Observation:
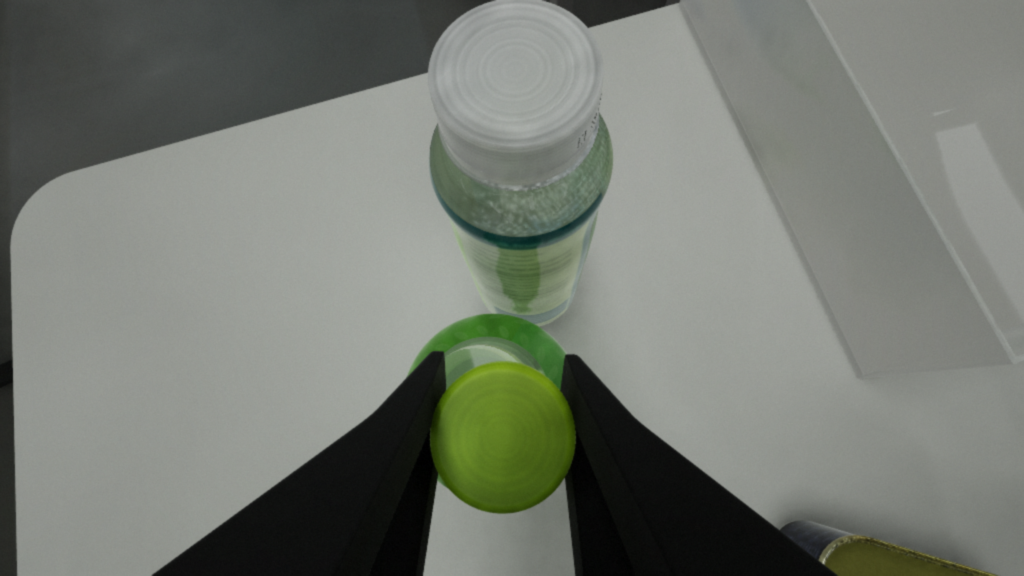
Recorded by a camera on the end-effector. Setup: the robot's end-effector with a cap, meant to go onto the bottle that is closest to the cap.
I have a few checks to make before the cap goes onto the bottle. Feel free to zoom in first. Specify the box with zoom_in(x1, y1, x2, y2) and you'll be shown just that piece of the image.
zoom_in(390, 280, 650, 540)
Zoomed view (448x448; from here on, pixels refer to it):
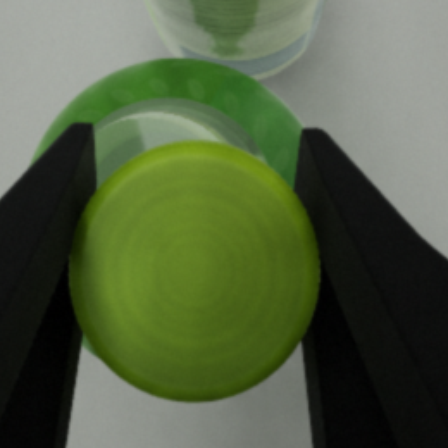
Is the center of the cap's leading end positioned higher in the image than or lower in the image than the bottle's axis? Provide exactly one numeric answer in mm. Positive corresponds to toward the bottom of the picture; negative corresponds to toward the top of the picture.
+6.8
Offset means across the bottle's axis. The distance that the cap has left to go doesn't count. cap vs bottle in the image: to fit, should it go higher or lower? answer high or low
high
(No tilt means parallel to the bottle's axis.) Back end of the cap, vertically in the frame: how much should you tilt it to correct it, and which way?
5°, up
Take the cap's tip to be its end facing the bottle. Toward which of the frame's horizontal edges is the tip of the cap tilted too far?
Toward the top edge
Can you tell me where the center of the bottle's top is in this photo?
[141, 205]
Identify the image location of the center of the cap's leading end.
[195, 257]
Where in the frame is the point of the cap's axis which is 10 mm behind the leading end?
[194, 268]
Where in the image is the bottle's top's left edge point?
[53, 205]
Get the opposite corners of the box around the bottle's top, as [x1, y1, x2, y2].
[54, 117, 229, 298]
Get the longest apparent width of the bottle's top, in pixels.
182
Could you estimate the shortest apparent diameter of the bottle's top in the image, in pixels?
174
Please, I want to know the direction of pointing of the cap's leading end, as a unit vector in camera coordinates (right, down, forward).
[-0.01, 0.17, 0.99]
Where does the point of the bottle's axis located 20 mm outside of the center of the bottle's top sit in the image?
[120, 202]
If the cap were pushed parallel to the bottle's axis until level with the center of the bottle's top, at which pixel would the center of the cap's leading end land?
[200, 254]
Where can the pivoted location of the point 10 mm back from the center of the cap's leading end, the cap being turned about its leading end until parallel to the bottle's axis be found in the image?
[189, 261]
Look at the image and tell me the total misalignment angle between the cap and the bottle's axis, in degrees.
6
